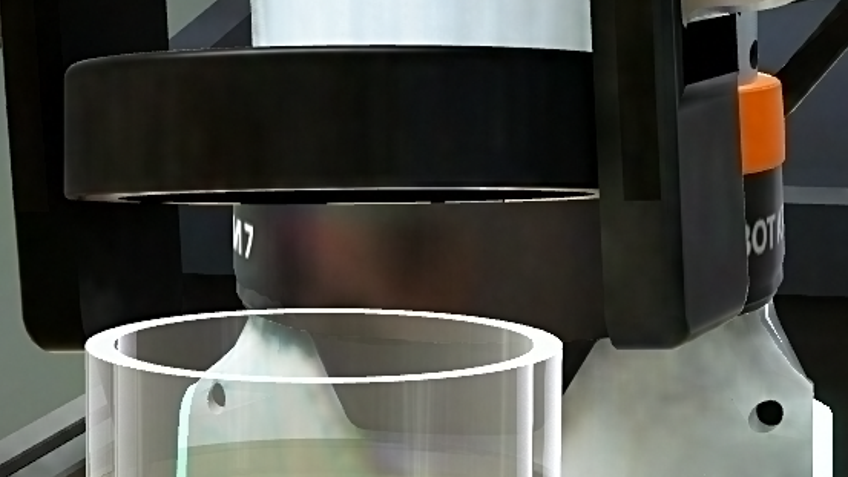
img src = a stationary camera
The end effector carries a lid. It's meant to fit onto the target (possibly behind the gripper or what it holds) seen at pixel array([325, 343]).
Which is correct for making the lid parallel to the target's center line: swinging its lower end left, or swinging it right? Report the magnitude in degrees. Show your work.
Lower end at (357, 196)
10 mm back along its center line: (356, 80)
If it were straight, that would be at (357, 80)
The difference has a component of 1.5 px left
At about 11.68 px/mm, that's 1.5 / 11.68 = 0.1 mm
Its tail end leans asin(0.1 / 10) = 1° that way, so its lower end points right
So: left, 1°
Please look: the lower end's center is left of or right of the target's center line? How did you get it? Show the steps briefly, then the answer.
Lower end at (357, 196), target at (325, 343)
Gap along the axis ≈ 11.8 mm
Pushed straight on, it lands at (356, 331)
Its miss has a component of 31.9 px right
Scale that way ≈ 11.72 px/mm
Offset = 31.9 / 11.72 = 2.7 mm
So: right
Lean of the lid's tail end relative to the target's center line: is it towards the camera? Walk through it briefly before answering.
If it were straight, the lid would be seen about 83° from end-on
It's seen about 92° from end-on
Its tail end leans 92 - 83 = 9° away from the camera, so its lower end points towards the camera
So: no
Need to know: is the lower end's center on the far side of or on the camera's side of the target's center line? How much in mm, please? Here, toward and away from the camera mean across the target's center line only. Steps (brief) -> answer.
Lower end at (357, 196), target at (325, 343)
Gap along the axis ≈ 11.8 mm
Pushed straight on, it lands at (356, 331)
Its miss has a component of 11.2 px away from the camera
Scale that way ≈ 1.8 px/mm
Offset = 11.2 / 1.8 = 6.2 mm
So: far side, 6.2 mm
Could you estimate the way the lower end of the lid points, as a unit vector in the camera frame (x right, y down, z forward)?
[0.01, 1.00, -0.01]
